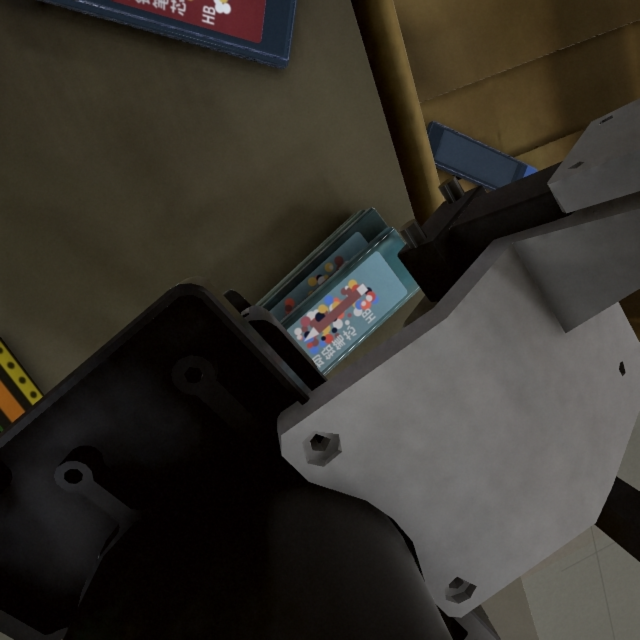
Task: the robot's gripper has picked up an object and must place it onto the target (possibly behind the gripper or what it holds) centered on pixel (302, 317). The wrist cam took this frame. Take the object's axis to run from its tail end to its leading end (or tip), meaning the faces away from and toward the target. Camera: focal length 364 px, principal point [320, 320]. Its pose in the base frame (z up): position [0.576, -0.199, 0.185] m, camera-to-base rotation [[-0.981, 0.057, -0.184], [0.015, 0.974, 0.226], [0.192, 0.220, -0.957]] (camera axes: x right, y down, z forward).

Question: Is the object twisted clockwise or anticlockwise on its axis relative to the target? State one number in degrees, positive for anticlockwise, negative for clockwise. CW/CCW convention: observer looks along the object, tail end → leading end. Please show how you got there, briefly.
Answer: Across its leading end, its midline runs from [215, 423] to [404, 253]
Matched to the target, that would run from [218, 426] to [402, 250]
So it's rolled about 2° clockwise
Answer: -2
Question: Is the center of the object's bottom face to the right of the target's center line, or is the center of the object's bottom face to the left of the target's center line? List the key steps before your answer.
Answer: Leading end at [312, 336], target at [302, 317]
Gap along the axis ≈ 5.7 mm
Pushed straight on, it lands at [310, 333]
Its miss has a component of 8.1 px to the right
Scale that way ≈ 2.16 px/mm
Offset = 8.1 / 2.16 = 3.7 mm
Answer: right
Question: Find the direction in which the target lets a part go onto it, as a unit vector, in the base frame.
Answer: [0.00, 0.00, -1.00]
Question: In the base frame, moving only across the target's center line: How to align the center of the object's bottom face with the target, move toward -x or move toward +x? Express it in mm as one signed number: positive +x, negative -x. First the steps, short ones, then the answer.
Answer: Move to the right ≈ -3.7 mm, along [-1.00, 0.01, 0.00]
Move toward the bottom of the picture ≈ -7.6 mm, along [0.01, 1.00, 0.00]
x: -3.7 × -1.0 + -7.6 × 0.01 = 3.6 mm
Answer: 3.6
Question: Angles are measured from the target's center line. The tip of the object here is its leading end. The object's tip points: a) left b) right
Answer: a
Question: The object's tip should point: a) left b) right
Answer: b
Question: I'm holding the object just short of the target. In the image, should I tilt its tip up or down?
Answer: Up
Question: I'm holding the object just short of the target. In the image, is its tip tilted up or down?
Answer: Down
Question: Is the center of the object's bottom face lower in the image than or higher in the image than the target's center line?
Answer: lower
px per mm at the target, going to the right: 2.2
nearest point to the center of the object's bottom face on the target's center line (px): [304, 320]
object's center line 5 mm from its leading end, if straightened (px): [314, 339]
